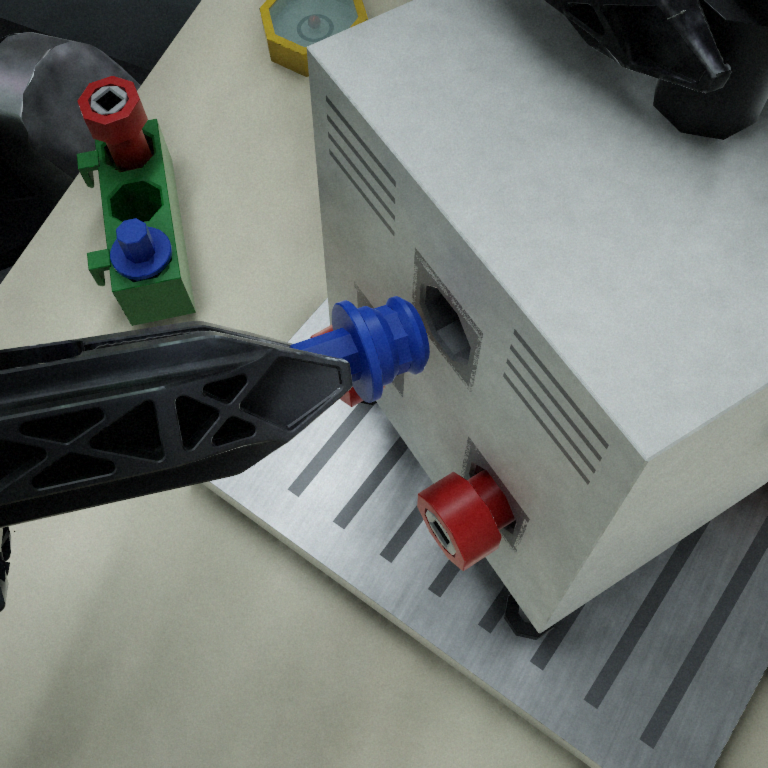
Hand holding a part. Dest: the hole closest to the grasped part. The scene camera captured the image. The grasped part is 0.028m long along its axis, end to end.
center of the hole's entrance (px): [444, 323]
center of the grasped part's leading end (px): [415, 332]
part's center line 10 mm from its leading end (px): [374, 345]
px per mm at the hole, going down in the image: 4.3
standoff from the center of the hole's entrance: 1.0 cm
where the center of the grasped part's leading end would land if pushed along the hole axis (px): [453, 311]

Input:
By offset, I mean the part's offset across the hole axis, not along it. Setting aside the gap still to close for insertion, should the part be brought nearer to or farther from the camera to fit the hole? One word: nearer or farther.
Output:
farther

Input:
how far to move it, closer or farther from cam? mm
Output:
farther, 9 mm

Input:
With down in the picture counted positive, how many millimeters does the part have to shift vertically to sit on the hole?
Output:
2 mm

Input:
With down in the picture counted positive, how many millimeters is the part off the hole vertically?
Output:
-2 mm

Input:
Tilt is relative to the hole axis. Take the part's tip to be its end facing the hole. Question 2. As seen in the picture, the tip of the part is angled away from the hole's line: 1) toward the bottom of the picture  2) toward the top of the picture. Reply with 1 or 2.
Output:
1

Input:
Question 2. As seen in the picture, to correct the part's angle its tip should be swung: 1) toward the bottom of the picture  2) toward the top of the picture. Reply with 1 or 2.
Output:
2
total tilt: 9°
